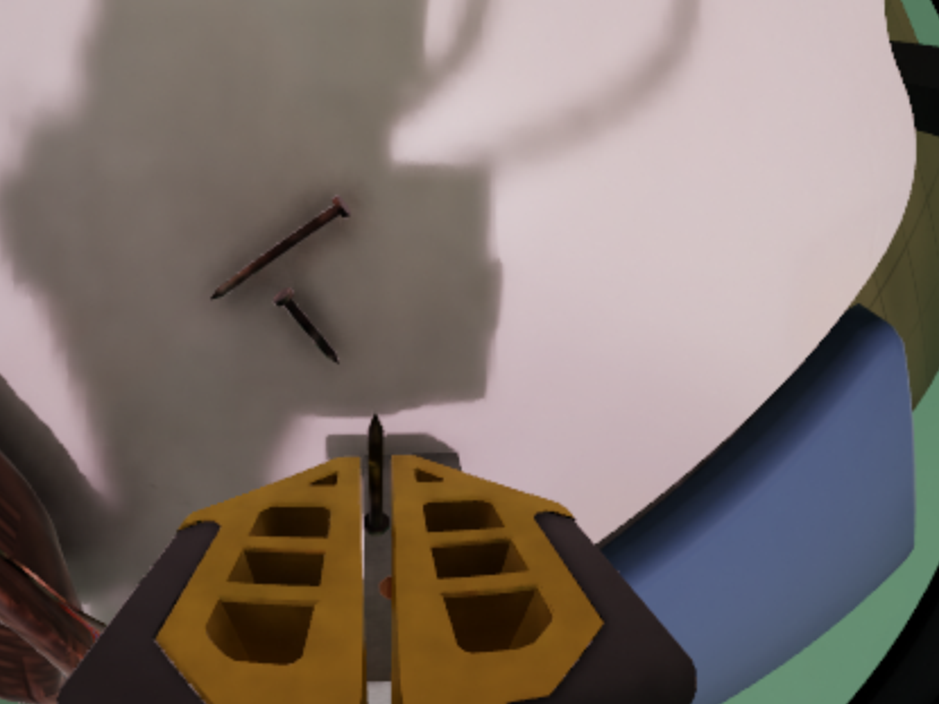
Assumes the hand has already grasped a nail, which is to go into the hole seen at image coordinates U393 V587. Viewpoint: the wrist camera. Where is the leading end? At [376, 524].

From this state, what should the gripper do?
Swing the nail's rear end 7° to the far side, pivoting on its leading end. Shift the nail 4 mm right and 3 mm to the near side. Then slide it straight in.
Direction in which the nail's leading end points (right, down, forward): [0.02, 0.84, 0.54]
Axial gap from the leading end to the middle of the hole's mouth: 21 mm
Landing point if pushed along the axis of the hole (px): [376, 576]
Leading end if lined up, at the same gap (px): [395, 536]
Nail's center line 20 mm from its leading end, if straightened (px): [375, 459]
